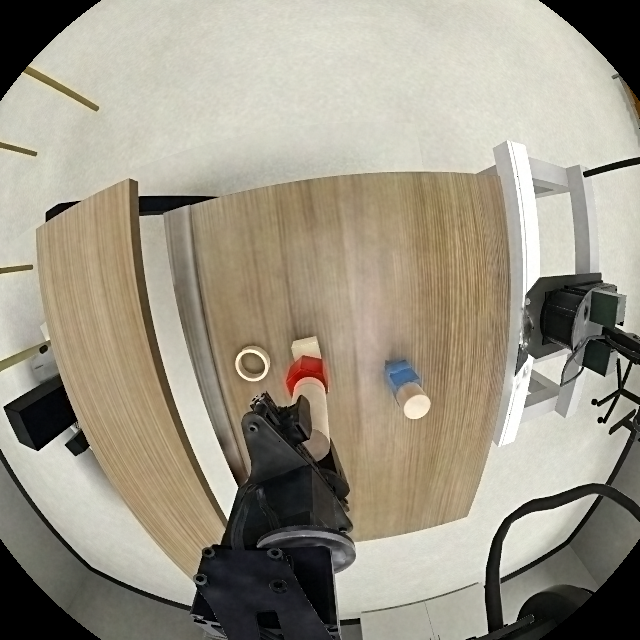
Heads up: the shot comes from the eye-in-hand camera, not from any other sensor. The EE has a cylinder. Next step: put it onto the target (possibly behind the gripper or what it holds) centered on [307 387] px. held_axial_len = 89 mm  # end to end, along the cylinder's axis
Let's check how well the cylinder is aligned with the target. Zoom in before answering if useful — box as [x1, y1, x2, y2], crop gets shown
[250, 360, 380, 490]
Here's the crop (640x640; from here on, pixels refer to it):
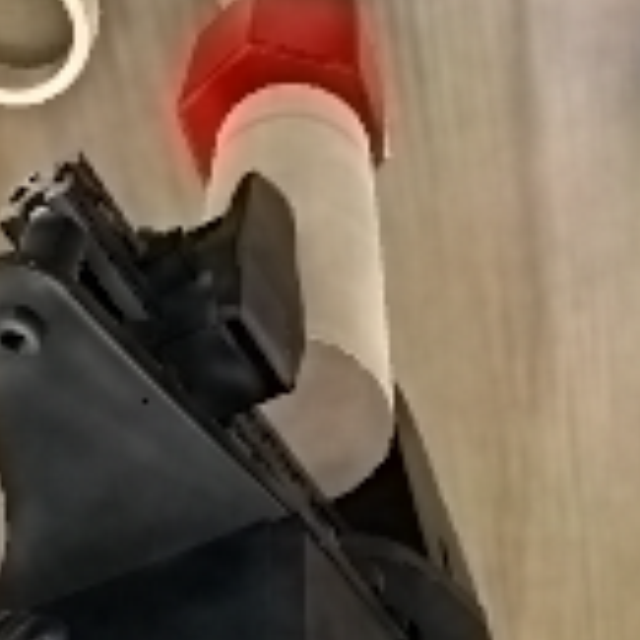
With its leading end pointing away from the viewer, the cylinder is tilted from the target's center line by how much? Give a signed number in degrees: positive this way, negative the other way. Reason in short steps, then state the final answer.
If it were straight, the cylinder would be seen about 28° from end-on
It's seen about 24° from end-on
Its rear end leans 28 - 24 = 4° toward the viewer, so its leading end points away from the viewer
Final answer: +4
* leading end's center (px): [293, 153]
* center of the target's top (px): [281, 137]
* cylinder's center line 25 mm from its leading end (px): [290, 211]
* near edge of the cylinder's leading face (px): [298, 82]
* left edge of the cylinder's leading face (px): [216, 148]
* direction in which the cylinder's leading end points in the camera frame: [-0.01, -0.15, 0.99]
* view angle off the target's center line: 27°
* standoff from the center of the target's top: 7.5 mm
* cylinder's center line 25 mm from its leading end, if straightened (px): [290, 219]
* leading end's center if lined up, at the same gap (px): [280, 154]
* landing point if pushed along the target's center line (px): [294, 136]
